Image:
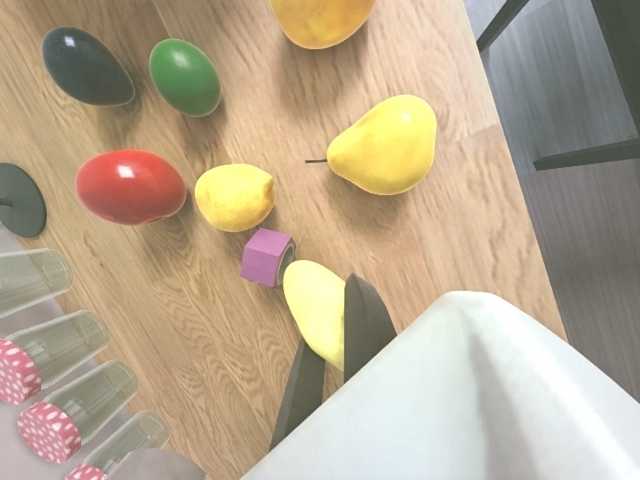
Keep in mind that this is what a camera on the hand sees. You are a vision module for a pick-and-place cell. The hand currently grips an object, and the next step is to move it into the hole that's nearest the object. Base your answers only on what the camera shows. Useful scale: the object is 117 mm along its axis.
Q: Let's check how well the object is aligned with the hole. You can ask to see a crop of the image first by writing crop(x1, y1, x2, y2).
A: crop(250, 200, 400, 350)
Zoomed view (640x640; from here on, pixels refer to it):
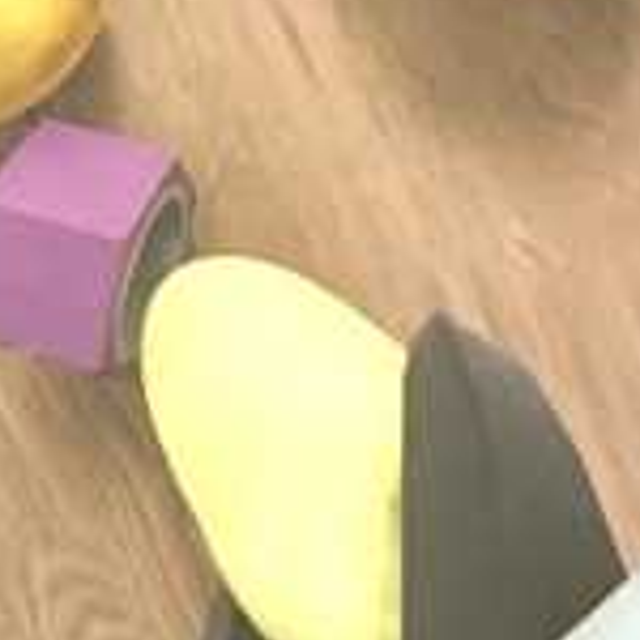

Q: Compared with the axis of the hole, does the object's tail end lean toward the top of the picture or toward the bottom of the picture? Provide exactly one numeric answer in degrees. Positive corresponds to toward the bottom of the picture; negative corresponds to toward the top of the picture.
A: 30

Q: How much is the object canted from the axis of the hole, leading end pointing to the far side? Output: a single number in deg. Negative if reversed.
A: 13

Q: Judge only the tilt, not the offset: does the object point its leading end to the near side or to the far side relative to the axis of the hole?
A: far side

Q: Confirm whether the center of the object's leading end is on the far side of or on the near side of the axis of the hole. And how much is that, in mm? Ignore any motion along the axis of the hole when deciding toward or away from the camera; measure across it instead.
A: Unclear from this view: probably between 17.0 mm to the near side and 1.0 mm to the near side. I'd look again from closer, or from another side.

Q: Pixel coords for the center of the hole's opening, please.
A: [153, 273]

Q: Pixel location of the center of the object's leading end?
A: [173, 279]

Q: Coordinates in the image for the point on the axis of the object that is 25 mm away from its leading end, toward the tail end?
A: [241, 359]

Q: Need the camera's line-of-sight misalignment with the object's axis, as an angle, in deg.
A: 67

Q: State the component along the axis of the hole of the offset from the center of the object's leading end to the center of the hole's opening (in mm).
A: 6.0

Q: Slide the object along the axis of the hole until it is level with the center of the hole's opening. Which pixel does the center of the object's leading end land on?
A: [149, 272]

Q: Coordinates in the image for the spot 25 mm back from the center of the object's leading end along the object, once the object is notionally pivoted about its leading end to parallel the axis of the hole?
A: [277, 309]
